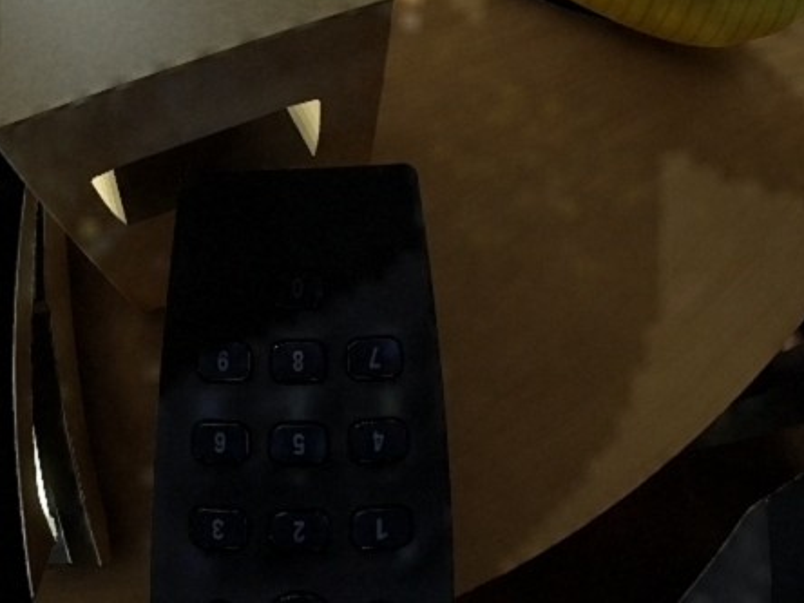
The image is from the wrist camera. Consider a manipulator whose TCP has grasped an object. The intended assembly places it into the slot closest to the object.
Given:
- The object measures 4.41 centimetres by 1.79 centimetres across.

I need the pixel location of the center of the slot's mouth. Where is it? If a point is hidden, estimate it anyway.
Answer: x=214, y=166

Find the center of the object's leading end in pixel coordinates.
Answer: x=299, y=187

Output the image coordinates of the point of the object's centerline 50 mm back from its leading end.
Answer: x=302, y=452

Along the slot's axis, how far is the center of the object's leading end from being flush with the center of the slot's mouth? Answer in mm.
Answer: 12.6 mm

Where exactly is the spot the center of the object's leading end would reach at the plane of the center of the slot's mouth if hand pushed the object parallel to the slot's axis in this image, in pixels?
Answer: x=275, y=140

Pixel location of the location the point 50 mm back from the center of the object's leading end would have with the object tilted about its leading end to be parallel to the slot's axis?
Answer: x=424, y=421

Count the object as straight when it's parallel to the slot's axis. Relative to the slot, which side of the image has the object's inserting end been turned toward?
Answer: Right

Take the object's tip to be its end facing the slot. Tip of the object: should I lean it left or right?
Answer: Left.

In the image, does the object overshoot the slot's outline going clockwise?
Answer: No.

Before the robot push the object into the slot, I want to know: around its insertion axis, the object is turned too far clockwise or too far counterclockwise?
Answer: Too far counterclockwise
